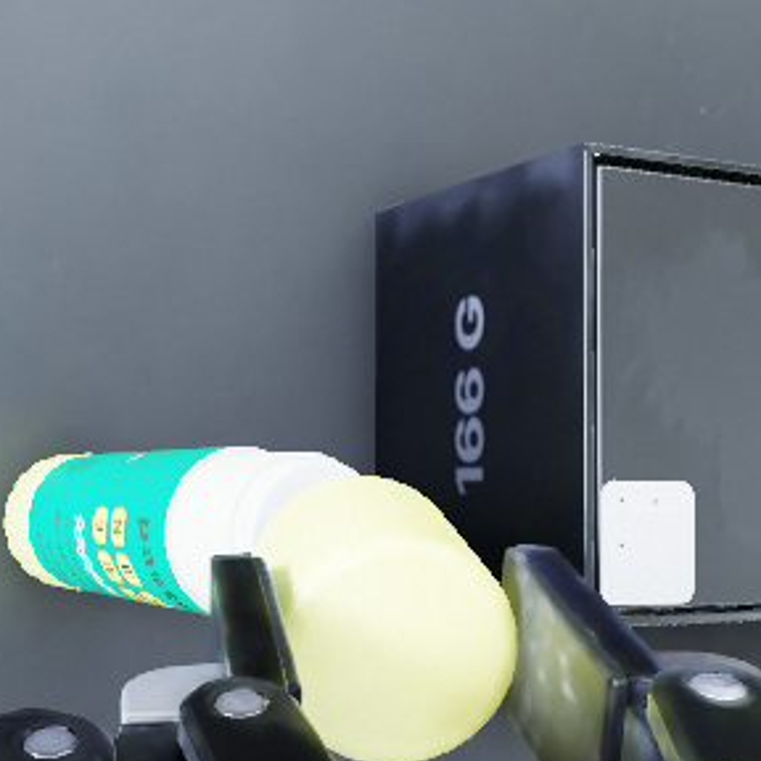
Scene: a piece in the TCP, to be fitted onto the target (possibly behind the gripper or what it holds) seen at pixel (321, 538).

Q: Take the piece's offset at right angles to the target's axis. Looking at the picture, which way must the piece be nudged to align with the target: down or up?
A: Up

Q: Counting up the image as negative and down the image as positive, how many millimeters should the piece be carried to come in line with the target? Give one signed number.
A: -5 mm

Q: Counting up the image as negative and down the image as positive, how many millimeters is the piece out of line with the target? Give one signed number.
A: +5 mm

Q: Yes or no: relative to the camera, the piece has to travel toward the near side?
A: No

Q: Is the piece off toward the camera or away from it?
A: toward

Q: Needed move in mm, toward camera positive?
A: -1 mm

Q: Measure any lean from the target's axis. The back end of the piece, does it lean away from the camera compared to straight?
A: No

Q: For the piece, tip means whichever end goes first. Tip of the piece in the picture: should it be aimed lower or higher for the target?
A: lower

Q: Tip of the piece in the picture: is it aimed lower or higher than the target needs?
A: higher

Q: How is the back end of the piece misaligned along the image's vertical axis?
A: Tilted down
